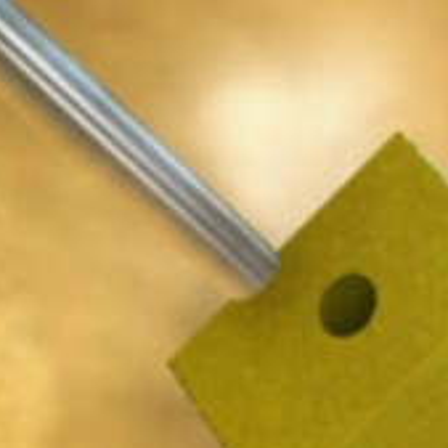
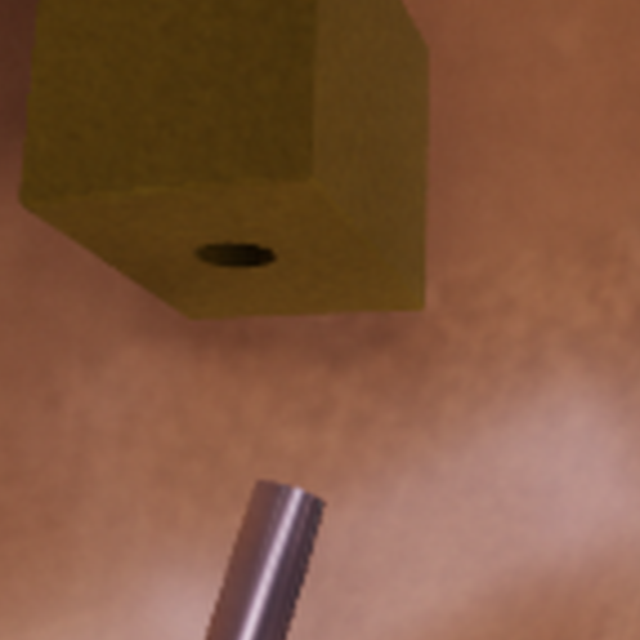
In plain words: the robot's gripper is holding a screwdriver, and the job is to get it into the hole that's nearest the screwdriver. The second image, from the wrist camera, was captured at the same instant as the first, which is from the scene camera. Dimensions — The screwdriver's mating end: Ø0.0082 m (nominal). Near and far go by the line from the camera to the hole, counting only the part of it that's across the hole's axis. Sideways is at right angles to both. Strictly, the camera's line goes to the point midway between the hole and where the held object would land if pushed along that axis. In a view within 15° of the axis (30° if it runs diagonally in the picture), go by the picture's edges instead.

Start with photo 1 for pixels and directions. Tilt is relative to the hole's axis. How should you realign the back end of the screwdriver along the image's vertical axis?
Tilt it down

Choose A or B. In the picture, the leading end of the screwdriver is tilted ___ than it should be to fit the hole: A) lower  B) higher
A

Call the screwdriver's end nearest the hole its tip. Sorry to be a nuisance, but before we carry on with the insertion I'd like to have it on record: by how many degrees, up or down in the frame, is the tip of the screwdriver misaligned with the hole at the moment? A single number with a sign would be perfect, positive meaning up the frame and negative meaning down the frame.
-8°

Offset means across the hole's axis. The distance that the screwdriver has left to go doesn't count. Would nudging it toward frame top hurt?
No

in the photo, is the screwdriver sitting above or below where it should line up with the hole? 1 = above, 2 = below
2

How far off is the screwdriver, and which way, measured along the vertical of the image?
3 mm toward the bottom

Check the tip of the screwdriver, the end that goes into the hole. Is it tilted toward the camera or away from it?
Toward the camera

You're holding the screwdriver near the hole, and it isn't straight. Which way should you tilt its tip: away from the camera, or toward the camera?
away

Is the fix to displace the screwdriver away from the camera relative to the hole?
Yes
